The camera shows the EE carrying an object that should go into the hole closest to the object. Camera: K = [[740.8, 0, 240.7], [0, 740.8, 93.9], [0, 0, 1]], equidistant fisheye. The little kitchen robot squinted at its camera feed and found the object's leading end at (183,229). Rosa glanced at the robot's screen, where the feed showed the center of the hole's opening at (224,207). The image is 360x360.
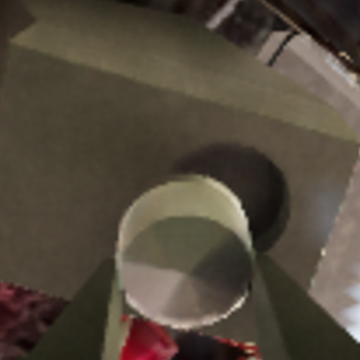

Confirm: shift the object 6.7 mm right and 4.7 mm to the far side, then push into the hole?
Not yet. Tilt the object's back end 4° to the near side, pivoting on its leading end. Then make that move, and slide it straight in.

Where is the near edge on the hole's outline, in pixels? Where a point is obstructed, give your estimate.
(218,142)

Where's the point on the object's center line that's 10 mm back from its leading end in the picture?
(185,264)

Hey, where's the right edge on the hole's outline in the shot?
(291,200)

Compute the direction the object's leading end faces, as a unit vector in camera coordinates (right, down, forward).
[-0.10, -0.30, 0.95]

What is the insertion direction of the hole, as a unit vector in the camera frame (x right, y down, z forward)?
[-0.08, -0.23, 0.97]

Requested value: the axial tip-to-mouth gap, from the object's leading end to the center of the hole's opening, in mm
18.5

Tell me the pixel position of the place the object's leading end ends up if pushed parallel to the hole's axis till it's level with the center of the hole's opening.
(181,185)
